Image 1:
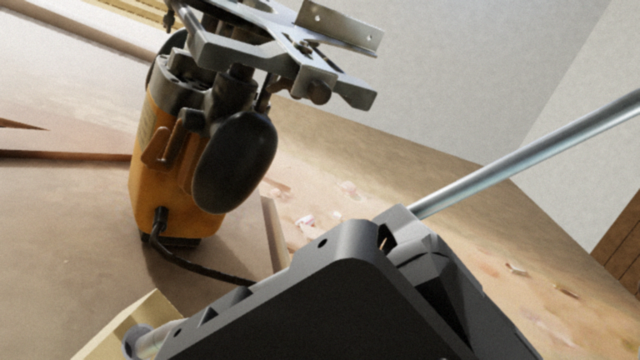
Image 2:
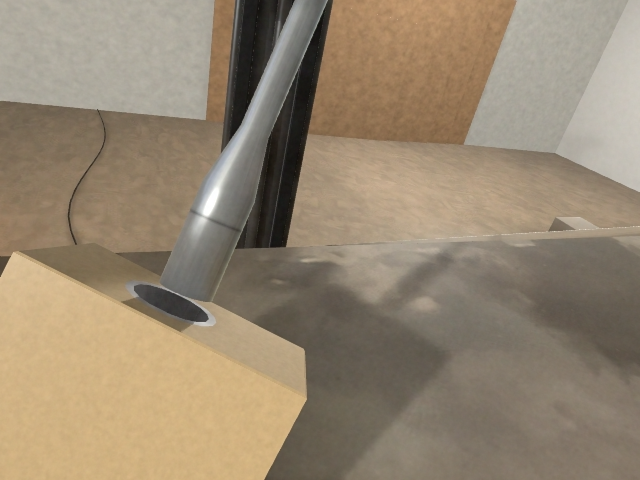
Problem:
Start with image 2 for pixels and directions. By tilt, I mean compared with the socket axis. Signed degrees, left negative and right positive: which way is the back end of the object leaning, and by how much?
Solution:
-6°
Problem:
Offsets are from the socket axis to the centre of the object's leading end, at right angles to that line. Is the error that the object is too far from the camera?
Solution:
Yes
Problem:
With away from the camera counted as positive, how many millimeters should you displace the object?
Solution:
-3.0 mm
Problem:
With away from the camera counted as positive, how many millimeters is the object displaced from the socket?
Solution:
3.0 mm
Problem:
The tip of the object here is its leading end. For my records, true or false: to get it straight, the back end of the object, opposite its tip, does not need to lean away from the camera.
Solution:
True
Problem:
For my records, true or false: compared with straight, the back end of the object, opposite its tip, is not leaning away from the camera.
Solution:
False
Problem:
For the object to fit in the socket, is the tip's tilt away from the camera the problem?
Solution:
No
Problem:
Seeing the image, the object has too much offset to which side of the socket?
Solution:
The right
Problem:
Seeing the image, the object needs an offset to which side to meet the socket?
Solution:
The left
